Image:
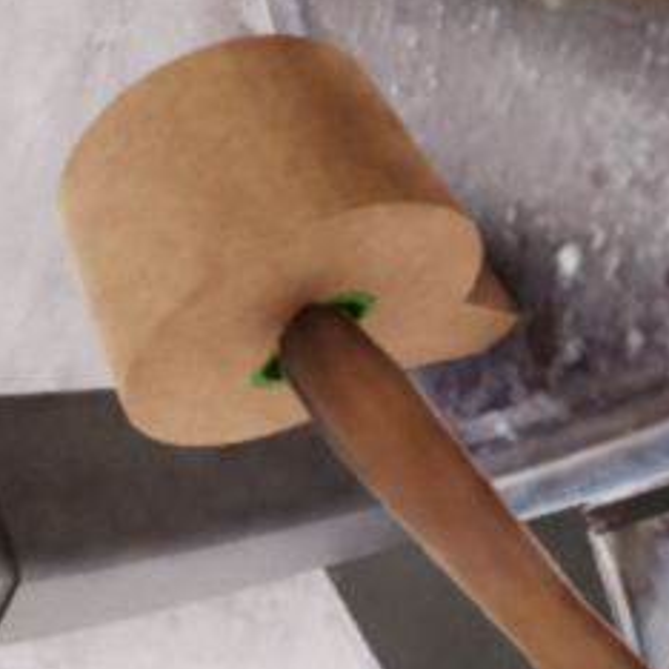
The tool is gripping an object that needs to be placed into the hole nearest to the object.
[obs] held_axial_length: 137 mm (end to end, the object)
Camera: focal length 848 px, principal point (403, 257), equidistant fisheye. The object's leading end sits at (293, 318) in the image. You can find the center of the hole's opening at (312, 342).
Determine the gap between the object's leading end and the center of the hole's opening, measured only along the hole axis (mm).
1 mm
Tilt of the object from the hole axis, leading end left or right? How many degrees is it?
Left, 10°
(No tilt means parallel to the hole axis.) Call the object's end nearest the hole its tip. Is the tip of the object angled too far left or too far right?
Too far left
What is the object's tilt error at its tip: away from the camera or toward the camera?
The tip is off by 3° toward the camera.
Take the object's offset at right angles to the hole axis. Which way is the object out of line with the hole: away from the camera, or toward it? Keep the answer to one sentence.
It is out of line toward the camera.
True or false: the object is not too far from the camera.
True
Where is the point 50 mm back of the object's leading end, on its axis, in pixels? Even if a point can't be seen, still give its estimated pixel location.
(474, 535)
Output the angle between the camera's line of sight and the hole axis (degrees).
65°
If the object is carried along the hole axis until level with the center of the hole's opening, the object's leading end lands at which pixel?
(291, 314)
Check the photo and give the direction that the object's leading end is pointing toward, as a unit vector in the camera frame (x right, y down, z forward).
[-0.63, -0.68, 0.38]
